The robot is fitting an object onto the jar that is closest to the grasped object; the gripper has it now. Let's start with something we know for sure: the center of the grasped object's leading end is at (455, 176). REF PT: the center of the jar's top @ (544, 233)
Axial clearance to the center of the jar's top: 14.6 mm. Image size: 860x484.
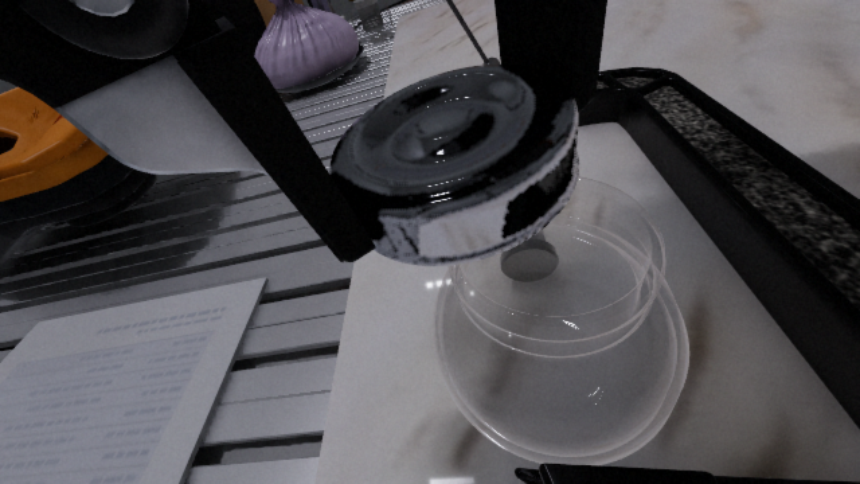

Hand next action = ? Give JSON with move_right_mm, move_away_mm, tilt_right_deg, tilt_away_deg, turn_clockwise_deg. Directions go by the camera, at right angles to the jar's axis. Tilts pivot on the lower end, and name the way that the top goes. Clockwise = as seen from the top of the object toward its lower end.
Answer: {"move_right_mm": 18.7, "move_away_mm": -8.3, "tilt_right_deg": 2, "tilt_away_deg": 3, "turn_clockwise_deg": 0}
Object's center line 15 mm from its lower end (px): (439, 118)
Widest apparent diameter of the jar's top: 220 px
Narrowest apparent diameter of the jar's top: 151 px
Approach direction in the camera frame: [0.25, 0.67, 0.70]
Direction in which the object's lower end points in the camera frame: [0.29, 0.63, 0.72]
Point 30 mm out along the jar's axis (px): (545, 112)
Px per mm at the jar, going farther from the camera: 3.1
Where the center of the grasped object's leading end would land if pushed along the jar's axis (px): (466, 220)
